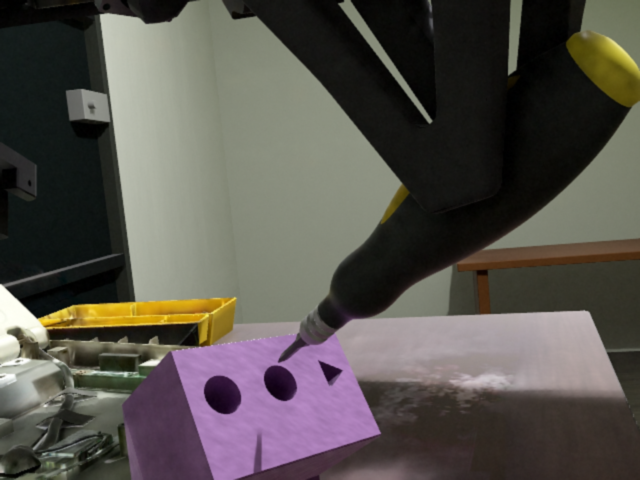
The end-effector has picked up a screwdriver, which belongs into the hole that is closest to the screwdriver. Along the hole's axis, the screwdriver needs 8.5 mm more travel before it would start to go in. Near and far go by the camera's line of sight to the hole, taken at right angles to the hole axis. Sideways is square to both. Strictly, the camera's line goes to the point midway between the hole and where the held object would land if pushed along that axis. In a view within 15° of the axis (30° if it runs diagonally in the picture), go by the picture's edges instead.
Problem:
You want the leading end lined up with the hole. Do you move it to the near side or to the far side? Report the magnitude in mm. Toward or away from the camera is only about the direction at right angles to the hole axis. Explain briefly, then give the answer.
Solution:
Leading end at [278, 361], hole at [280, 382]
Gap along the axis ≈ 8.5 mm
Pushed straight in, it lands at [262, 376]
Its miss has a component of 9.7 px to the near side
Scale that way ≈ 2.79 px/mm
Offset = 9.7 / 2.79 = 3.5 mm
Answer: far side, 3.5 mm

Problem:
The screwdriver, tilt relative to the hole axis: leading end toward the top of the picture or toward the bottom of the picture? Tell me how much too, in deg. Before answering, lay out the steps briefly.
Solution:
Leading end at [278, 361]
50 mm back along its center line: [396, 256]
If it were straight, that would be at [397, 256]
The difference has a component of 1.1 px toward the top of the picture
At about 4.62 px/mm, that's 1.1 / 4.62 = 0.2 mm
Its rear end leans asin(0.2 / 50) = 0° that way
Answer: 0 degrees

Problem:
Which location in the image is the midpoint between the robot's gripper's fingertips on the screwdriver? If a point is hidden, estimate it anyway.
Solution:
[495, 199]

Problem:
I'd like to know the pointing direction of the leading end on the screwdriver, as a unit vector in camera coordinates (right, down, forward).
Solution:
[-0.55, 0.57, 0.61]

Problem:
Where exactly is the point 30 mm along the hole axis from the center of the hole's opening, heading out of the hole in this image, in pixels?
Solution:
[343, 329]

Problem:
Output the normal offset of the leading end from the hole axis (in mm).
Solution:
5.7 mm
